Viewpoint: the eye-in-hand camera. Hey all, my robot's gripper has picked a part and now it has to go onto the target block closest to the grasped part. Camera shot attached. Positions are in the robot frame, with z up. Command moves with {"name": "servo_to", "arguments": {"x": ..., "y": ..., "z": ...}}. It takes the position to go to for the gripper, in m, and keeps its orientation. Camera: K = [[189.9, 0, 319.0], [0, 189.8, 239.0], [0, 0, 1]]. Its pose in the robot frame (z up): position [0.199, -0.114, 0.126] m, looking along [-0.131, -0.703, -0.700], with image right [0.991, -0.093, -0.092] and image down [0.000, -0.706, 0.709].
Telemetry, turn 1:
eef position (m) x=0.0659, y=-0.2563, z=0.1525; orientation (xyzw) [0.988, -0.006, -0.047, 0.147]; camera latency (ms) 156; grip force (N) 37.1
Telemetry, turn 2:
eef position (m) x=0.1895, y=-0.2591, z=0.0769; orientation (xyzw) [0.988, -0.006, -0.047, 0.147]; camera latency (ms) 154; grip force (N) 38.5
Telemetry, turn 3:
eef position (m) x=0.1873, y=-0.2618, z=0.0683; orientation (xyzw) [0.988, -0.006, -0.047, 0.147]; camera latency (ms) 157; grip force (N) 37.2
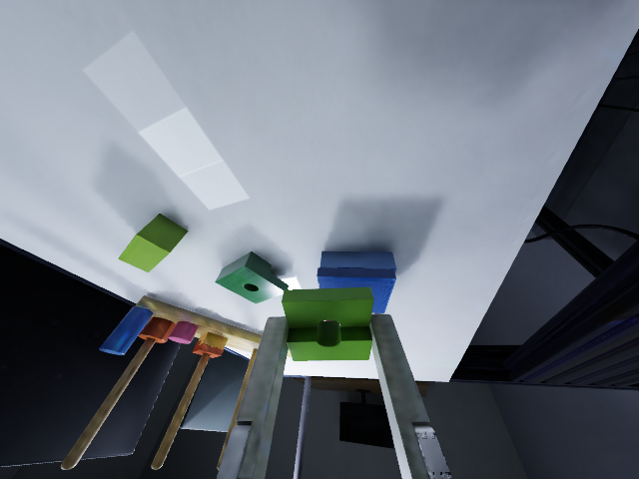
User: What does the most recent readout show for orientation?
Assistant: [0.988, -0.006, -0.047, 0.147]
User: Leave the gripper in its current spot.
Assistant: {"name": "servo_to", "arguments": {"x": 0.1873, "y": -0.2618, "z": 0.0683}}
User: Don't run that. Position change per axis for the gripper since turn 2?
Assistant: x=-0.0022, y=-0.0027, z=-0.0086
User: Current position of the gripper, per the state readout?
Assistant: x=0.1873, y=-0.2618, z=0.0683
